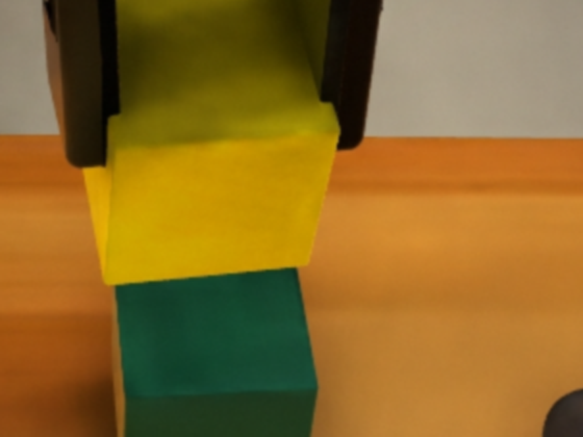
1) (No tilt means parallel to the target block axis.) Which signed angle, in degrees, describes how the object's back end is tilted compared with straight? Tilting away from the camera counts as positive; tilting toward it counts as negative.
-5.8°
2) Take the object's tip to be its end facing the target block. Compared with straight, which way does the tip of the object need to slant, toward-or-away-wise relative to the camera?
Toward the camera
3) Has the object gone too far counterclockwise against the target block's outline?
Yes
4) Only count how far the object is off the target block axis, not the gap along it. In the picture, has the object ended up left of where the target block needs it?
Yes
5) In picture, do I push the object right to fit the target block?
Yes
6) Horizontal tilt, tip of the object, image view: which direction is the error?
Left
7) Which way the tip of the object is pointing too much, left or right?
It points too much to the left.
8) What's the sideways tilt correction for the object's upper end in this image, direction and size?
Left, 3.1°
